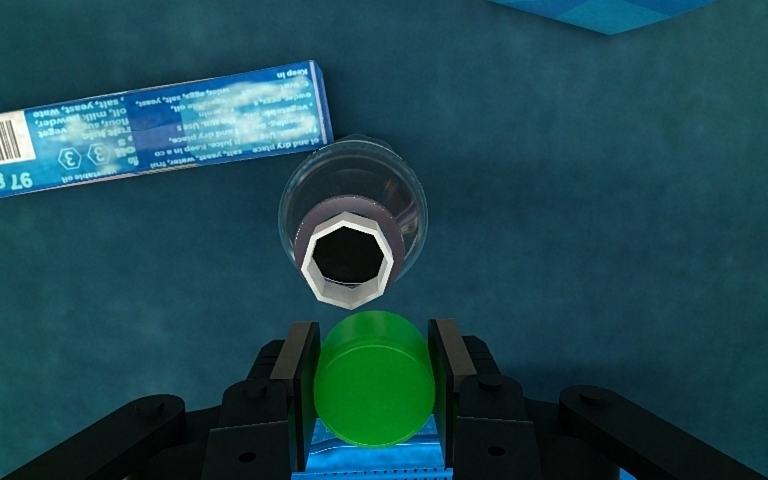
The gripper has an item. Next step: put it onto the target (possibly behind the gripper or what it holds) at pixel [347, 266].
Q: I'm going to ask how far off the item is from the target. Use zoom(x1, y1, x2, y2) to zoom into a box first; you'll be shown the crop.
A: zoom(100, 20, 560, 480)
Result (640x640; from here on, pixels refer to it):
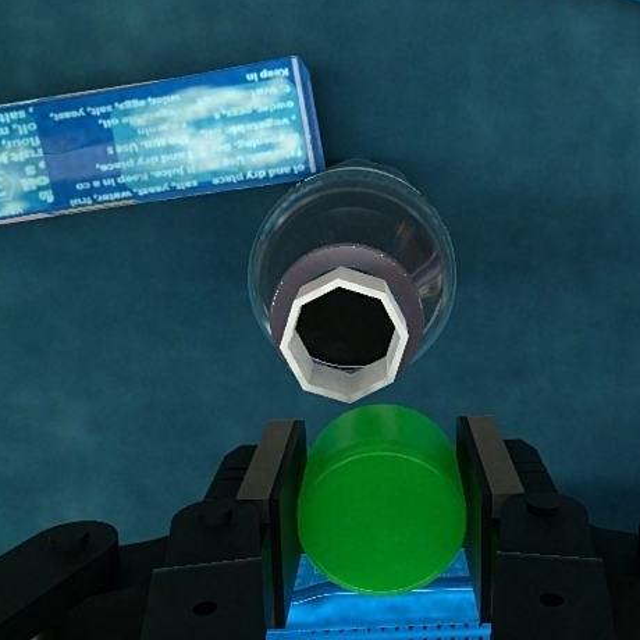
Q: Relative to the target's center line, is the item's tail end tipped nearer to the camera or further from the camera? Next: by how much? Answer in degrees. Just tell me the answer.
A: 2.4 degrees further
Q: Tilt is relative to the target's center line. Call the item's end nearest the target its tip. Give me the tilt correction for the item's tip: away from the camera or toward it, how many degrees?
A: Away from the camera, 2.4°
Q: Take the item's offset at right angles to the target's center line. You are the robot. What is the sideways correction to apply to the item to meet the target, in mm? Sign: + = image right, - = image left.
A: -8 mm
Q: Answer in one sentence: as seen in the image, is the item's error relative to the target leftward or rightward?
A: Its error is rightward.
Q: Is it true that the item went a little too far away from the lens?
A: Yes
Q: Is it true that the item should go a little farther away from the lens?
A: No
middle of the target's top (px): (344, 342)
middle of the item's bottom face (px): (382, 476)
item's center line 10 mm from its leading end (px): (382, 500)
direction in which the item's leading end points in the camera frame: [-0.01, -0.24, 0.97]
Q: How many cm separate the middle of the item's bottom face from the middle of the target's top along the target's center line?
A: Unclear when looking along the axis: about 0 to 1.2 cm. A side view would help.
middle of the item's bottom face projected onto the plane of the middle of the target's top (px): (382, 469)
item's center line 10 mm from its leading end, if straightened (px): (383, 498)
